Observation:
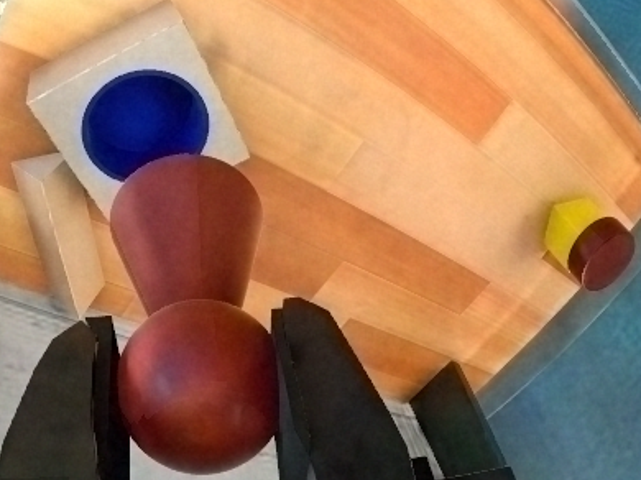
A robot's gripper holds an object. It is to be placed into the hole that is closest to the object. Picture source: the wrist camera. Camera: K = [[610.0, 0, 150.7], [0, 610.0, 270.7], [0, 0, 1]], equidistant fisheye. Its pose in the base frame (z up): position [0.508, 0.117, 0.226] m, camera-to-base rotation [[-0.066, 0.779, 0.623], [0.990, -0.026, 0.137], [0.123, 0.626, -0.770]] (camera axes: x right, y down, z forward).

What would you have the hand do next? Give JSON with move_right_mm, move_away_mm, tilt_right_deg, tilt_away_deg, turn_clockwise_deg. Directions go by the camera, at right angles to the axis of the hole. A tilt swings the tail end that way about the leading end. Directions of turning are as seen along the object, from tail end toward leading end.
{"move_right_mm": -4.1, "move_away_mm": 6.5, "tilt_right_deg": 7, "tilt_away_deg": 3, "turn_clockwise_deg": 0}
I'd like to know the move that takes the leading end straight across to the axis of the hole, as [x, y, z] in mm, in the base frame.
[7.5, -1.9, 0.0]
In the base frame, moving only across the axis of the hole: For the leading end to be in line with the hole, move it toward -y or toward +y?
-y
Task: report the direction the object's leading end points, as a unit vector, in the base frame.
[0.02, 0.13, -0.99]
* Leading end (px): [186, 220]
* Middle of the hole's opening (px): [146, 129]
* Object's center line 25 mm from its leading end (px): [191, 281]
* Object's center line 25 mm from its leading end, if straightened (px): [205, 283]
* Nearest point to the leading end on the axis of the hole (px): [176, 244]
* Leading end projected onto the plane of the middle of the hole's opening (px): [152, 110]
